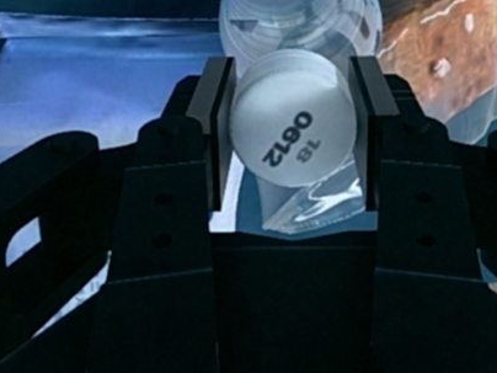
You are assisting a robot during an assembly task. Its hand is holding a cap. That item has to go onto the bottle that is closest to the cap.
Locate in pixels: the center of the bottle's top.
[324, 86]
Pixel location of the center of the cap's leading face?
[292, 102]
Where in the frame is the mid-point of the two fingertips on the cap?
[292, 100]
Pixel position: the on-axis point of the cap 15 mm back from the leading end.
[292, 129]
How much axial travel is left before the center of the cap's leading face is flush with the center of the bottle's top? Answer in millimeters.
12.0 mm
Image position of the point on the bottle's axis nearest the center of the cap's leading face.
[332, 107]
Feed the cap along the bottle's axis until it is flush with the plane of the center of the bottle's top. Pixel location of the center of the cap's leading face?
[286, 81]
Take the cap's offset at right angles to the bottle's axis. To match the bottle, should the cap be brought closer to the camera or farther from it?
Farther
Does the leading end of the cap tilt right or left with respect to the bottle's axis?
right
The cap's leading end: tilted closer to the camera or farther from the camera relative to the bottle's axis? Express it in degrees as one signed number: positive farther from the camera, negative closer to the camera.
+7
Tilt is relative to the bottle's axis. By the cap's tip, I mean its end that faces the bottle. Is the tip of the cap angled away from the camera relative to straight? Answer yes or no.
yes
